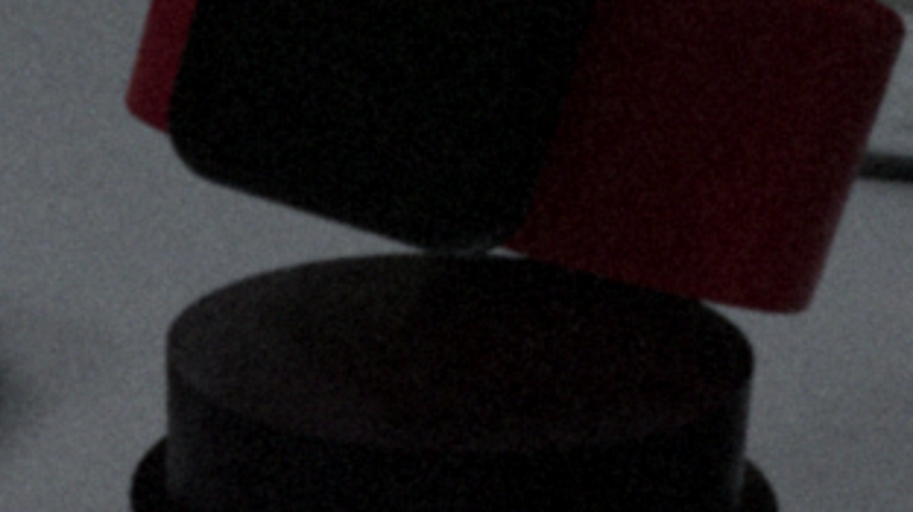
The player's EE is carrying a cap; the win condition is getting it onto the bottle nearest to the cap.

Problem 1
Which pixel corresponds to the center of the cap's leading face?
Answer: x=465, y=205

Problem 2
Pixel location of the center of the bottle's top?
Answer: x=457, y=341

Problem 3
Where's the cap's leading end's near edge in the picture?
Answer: x=484, y=244

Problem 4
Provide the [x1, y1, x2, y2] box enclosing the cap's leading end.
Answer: [125, 104, 805, 315]

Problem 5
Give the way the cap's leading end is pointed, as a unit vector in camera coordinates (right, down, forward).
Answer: [-0.27, 0.92, 0.27]

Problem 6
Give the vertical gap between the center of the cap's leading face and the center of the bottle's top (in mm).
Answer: 10.0

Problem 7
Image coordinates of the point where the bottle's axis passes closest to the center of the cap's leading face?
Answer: x=463, y=205

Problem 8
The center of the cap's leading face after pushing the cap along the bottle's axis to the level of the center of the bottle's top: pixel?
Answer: x=459, y=341

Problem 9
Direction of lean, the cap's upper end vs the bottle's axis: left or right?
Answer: right

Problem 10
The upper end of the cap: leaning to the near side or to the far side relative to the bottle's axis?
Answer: far side

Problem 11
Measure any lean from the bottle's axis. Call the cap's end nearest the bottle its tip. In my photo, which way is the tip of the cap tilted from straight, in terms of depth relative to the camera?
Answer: Toward the camera

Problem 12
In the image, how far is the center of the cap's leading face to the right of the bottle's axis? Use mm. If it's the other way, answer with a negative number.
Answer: 0.1
